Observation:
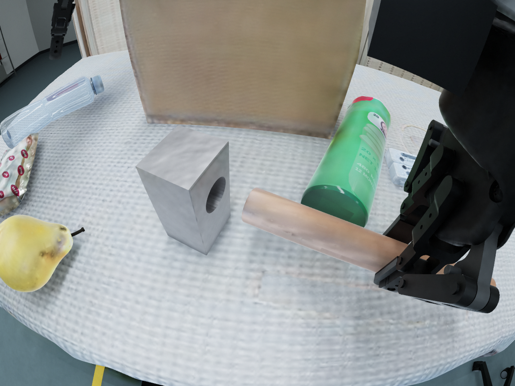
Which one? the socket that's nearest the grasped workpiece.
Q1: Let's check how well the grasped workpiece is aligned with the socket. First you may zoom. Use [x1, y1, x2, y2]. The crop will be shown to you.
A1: [180, 110, 390, 320]
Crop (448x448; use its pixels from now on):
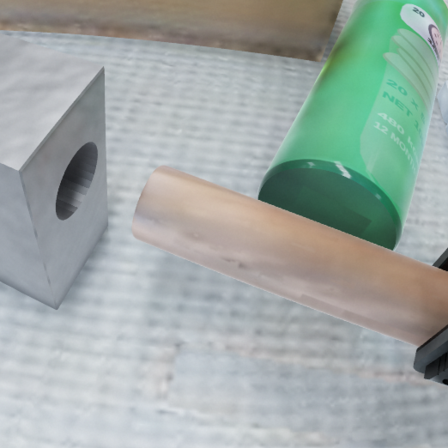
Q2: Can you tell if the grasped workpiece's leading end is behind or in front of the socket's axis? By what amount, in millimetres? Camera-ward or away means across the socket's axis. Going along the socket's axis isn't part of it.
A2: 11.5 mm behind
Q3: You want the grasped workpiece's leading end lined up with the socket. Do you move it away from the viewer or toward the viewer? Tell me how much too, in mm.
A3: 11.5 mm toward
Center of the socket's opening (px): (77, 181)
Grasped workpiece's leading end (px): (147, 200)
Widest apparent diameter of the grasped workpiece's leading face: 78 px
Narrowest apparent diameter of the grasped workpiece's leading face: 18 px
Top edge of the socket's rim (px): (93, 142)
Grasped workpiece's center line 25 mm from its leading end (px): (209, 224)
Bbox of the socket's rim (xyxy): [55, 142, 97, 220]
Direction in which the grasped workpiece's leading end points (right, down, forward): [-0.91, -0.35, 0.22]
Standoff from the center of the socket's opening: 24.1 mm
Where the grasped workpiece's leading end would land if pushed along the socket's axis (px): (90, 177)
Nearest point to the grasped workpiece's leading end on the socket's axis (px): (137, 206)
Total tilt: 2°
